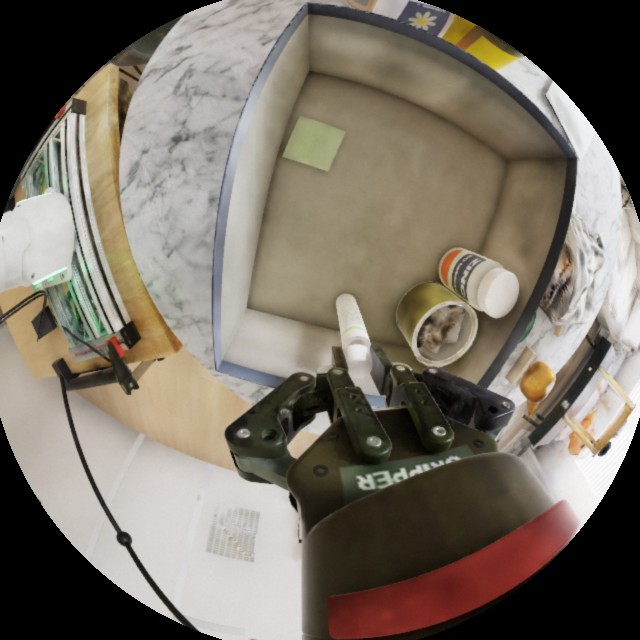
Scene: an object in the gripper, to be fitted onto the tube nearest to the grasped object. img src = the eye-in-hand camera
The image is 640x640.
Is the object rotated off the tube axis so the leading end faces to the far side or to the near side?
Near side

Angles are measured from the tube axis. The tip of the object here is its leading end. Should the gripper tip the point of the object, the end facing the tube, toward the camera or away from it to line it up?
Away from it

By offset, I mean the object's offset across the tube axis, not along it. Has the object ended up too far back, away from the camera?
No

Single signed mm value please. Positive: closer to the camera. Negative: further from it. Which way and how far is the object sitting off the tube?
4.5
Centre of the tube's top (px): (357, 347)
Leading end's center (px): (354, 355)
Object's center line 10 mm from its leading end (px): (356, 365)
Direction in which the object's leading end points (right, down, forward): [-0.01, -0.65, 0.76]
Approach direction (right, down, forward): [0.00, -0.46, 0.89]
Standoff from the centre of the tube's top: 0.0150 m
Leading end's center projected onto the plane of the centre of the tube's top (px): (352, 344)
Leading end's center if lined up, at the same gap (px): (359, 358)
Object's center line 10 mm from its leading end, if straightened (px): (356, 363)
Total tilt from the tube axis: 13 degrees
